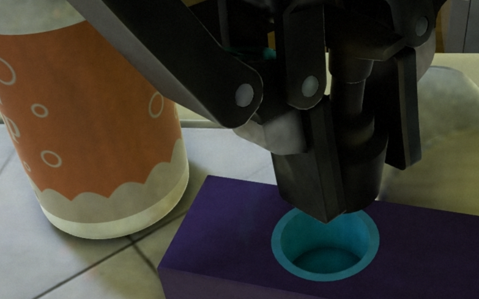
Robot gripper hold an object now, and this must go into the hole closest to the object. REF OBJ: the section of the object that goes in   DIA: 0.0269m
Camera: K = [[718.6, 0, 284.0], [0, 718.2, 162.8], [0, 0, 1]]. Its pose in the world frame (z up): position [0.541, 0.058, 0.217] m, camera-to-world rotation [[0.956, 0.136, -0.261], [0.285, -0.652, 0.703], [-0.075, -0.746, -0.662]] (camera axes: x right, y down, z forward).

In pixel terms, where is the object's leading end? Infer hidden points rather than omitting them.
x=336, y=180
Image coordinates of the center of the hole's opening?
x=325, y=238
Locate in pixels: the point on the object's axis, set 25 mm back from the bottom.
x=345, y=120
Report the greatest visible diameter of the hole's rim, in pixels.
90
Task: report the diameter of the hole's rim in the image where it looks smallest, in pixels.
67
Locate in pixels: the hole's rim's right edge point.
x=370, y=236
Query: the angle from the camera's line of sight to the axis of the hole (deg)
42
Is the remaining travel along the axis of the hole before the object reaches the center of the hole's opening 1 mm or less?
no
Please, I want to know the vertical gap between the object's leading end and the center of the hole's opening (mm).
28
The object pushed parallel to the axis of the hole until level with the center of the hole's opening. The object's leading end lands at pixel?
x=338, y=243
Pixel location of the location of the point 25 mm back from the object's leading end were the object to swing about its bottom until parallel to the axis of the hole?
x=334, y=114
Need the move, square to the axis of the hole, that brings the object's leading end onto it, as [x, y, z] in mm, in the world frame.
[-4.9, 1.0, 0.0]
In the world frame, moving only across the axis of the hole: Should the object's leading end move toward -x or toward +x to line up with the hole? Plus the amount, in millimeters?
5 mm -x
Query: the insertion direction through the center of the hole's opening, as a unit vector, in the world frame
[0.00, 0.00, -1.00]
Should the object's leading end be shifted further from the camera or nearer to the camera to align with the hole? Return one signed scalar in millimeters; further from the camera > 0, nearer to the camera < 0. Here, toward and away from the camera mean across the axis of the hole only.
2
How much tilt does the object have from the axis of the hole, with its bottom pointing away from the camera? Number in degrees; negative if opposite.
5
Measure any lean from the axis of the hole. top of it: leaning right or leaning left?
right
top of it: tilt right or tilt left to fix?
left
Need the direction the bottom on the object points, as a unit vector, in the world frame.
[-0.14, 0.06, -0.99]
